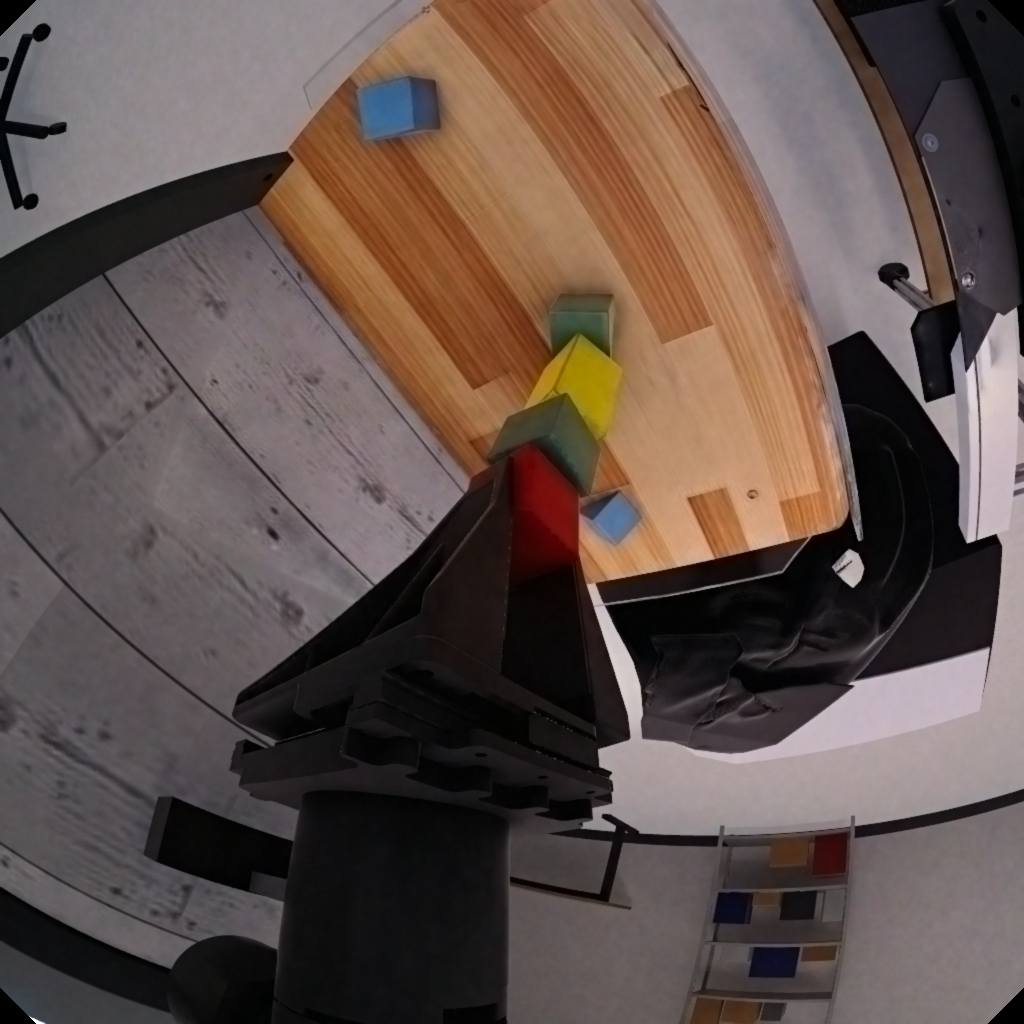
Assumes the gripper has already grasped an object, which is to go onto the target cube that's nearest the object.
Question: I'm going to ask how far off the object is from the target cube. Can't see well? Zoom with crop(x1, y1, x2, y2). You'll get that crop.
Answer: crop(410, 370, 630, 590)
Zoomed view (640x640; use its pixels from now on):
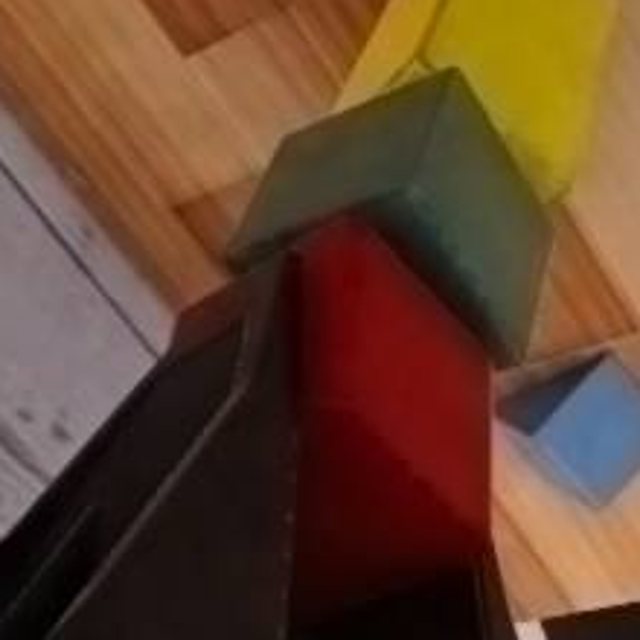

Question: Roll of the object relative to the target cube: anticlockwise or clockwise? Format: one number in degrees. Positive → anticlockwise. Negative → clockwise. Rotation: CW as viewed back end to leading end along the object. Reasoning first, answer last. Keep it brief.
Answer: Across its leading end, its midline runs from (243, 387) to (432, 289)
Matched to the target cube, that would run from (237, 381) to (438, 296)
So it's rolled about 5° anticlockwise
Final answer: +5

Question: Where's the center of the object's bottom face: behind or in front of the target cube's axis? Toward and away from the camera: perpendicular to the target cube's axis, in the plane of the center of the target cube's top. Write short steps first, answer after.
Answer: Leading end at (334, 340), target cube at (371, 312)
Gap along the axis ≈ 5.0 mm
Pushed straight on, it lands at (344, 314)
Its miss has a component of 11.7 px away from the viewer
Scale that way ≈ 6.0 px/mm
Offset = 11.7 / 6.0 = 2.0 mm
Final answer: Behind

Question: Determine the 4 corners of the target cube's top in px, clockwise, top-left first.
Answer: (212, 258), (410, 182), (530, 367), (337, 423)

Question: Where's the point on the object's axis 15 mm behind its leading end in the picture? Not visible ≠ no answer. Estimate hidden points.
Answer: (323, 430)

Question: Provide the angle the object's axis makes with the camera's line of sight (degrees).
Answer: 43

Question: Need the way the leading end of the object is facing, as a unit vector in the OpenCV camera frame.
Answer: [0.10, -0.72, 0.69]
